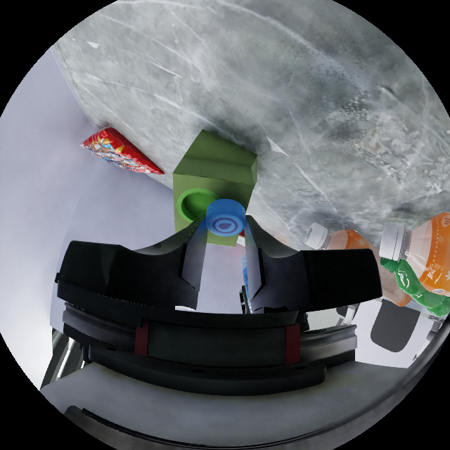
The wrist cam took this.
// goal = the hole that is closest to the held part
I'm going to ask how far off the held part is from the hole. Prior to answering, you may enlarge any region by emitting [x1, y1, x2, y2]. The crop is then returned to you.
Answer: [160, 120, 290, 250]
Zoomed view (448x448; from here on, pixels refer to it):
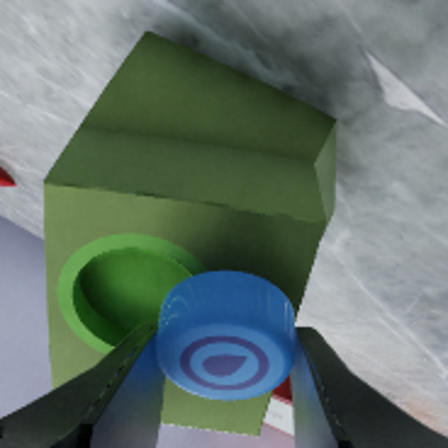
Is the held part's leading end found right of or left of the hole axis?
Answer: right
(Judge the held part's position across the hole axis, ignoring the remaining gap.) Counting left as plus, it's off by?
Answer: -23.0 mm
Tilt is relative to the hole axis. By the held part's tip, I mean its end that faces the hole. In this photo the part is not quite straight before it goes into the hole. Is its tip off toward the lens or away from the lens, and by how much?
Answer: Toward the lens, 8°
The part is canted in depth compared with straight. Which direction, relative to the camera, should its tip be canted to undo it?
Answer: Away from the camera
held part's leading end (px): [227, 319]
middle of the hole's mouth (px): [137, 303]
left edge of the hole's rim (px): [72, 294]
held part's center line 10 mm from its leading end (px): [225, 351]
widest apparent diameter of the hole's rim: 133 px
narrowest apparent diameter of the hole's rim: 102 px
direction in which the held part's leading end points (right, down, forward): [0.05, -0.78, 0.62]
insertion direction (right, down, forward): [0.04, -0.69, 0.72]
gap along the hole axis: 5.1 mm
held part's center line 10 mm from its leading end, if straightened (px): [226, 347]
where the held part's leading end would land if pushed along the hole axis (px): [228, 307]
